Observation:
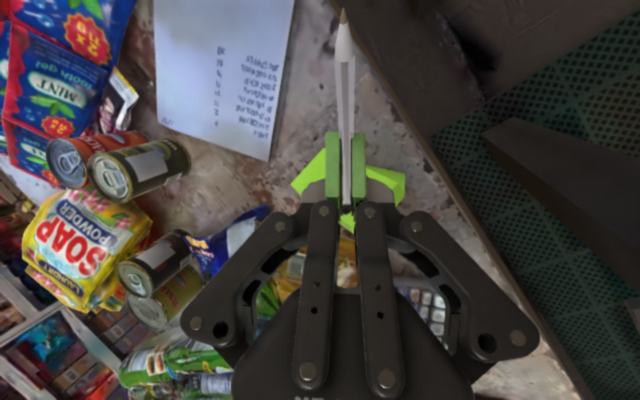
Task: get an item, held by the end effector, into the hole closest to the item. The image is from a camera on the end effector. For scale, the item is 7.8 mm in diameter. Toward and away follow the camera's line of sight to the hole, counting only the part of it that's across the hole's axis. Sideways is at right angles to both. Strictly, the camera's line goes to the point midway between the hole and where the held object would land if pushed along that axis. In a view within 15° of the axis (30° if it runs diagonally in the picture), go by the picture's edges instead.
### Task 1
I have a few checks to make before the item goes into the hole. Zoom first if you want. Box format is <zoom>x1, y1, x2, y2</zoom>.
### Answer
<zoom>300, 140, 400, 240</zoom>
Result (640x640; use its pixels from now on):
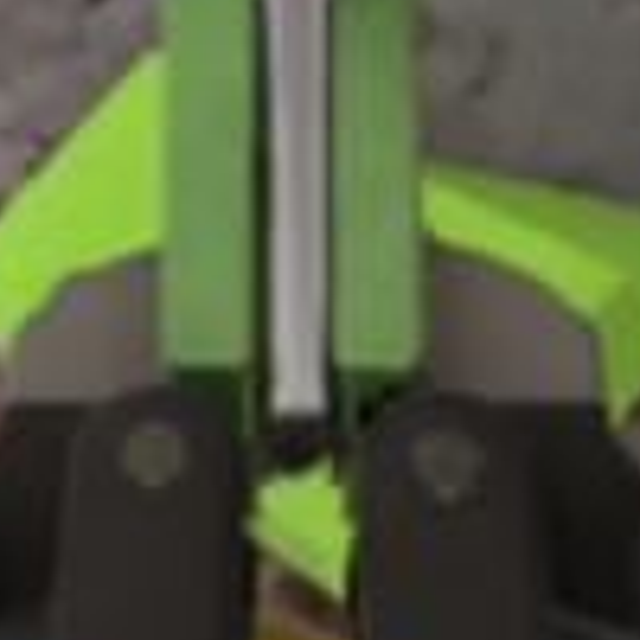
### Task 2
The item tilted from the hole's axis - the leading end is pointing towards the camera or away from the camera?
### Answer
away
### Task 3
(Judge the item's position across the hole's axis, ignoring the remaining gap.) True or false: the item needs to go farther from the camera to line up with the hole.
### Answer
False
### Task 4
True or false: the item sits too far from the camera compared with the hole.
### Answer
True
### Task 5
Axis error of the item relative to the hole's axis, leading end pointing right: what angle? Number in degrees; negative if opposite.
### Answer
-12
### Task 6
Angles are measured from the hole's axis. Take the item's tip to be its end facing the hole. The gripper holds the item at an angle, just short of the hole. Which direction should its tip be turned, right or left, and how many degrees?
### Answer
Right, 12 degrees
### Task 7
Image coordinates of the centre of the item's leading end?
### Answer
(307, 389)
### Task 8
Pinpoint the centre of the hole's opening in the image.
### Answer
(296, 441)
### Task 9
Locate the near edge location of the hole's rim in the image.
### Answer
(313, 465)
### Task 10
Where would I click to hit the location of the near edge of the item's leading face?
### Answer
(323, 415)
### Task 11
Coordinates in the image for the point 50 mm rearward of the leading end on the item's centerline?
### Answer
(302, 177)
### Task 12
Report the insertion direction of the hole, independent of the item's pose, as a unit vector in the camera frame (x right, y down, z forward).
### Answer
[0.43, 0.52, 0.74]
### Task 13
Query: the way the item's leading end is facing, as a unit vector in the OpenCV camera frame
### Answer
[0.11, 0.40, 0.91]
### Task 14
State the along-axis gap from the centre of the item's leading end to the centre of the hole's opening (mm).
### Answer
1.3 mm
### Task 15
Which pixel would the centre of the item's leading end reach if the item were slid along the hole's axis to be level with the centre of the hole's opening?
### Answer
(311, 394)
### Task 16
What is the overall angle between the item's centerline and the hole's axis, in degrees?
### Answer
22 degrees
